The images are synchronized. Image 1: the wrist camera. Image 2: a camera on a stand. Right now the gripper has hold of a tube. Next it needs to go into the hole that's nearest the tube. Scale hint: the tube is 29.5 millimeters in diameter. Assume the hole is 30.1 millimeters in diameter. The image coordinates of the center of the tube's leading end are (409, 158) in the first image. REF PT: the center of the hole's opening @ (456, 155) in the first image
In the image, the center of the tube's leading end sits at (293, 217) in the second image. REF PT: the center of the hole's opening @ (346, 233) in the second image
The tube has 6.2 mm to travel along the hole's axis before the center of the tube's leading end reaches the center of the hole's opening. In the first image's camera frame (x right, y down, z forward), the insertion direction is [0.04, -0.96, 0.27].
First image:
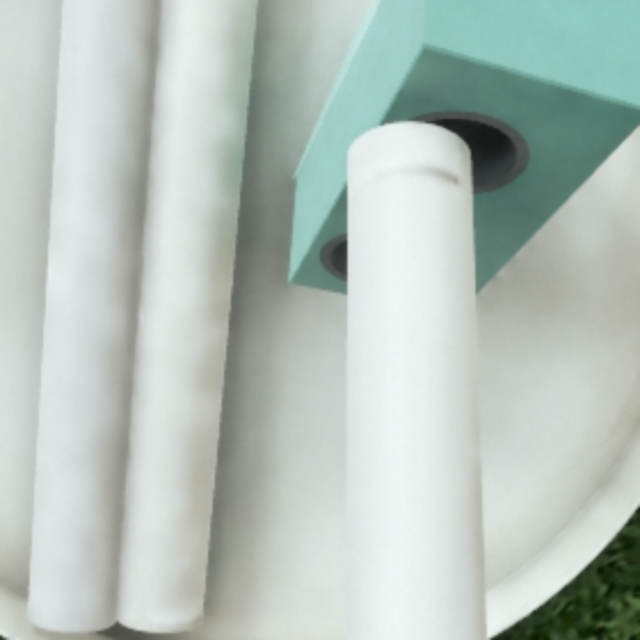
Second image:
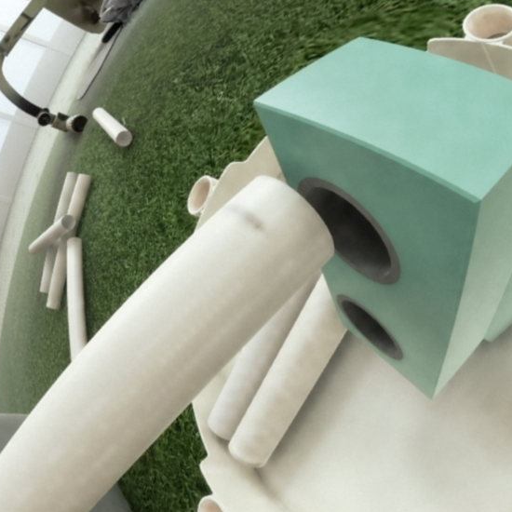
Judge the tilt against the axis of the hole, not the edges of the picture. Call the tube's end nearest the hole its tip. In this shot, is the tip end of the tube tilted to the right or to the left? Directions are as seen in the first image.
It's tilted to the left.

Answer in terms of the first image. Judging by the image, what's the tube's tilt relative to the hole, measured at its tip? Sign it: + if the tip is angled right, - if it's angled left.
-3°
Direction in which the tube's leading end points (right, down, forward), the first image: [-0.02, -0.96, 0.27]
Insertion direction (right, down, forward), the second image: [0.71, -0.69, 0.10]
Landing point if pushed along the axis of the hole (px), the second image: (309, 203)

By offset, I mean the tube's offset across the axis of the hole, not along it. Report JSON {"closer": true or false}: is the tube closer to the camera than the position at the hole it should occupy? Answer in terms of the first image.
{"closer": true}

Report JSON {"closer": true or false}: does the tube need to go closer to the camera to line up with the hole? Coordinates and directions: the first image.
{"closer": false}
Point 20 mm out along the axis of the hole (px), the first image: (453, 227)
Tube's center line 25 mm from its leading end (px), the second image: (226, 282)
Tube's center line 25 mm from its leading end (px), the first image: (410, 252)
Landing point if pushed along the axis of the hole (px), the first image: (410, 135)
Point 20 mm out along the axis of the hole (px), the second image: (291, 284)
